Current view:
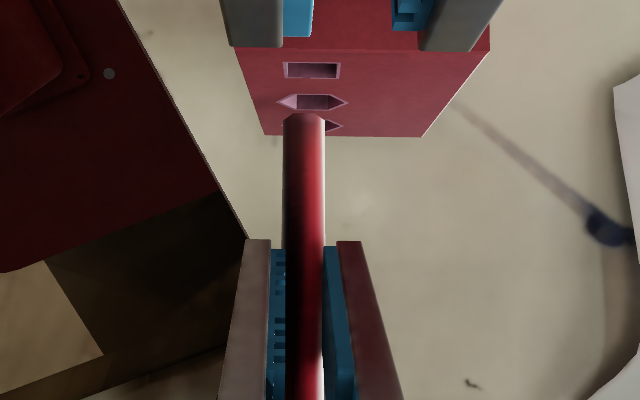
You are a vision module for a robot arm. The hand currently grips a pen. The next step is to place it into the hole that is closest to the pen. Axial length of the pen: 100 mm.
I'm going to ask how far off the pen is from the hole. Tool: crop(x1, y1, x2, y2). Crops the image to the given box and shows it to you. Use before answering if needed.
crop(230, 20, 450, 240)
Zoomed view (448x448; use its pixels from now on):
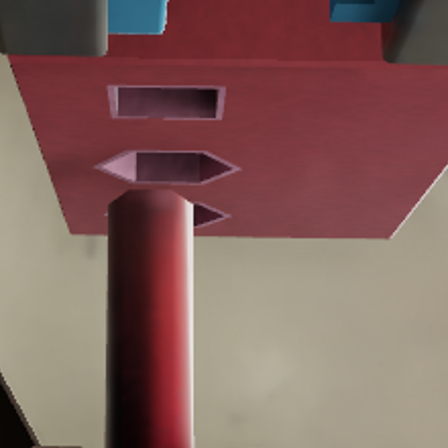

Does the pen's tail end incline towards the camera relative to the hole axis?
Yes

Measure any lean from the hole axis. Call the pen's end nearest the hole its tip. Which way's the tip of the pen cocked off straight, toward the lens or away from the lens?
Away
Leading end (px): [150, 189]
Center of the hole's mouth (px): [167, 168]
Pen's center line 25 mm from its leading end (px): [149, 385]
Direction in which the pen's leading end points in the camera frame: [0.00, -0.96, 0.28]
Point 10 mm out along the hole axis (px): [166, 247]
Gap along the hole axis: 2.8 mm
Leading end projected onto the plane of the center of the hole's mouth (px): [150, 167]
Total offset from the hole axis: 2.0 mm
